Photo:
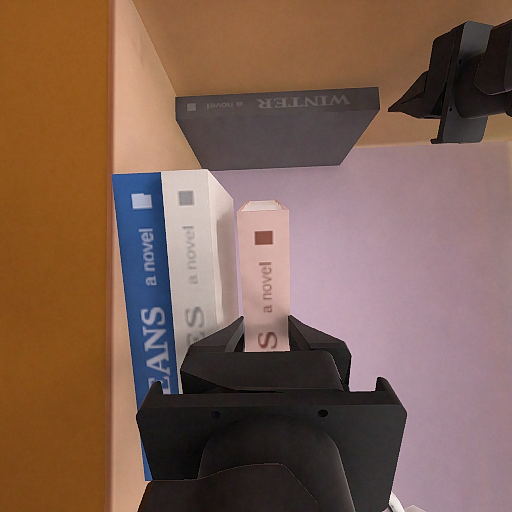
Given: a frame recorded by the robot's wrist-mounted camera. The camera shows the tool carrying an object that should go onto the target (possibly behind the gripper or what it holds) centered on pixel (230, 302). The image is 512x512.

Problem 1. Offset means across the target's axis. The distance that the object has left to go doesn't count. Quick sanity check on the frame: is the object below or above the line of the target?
Below
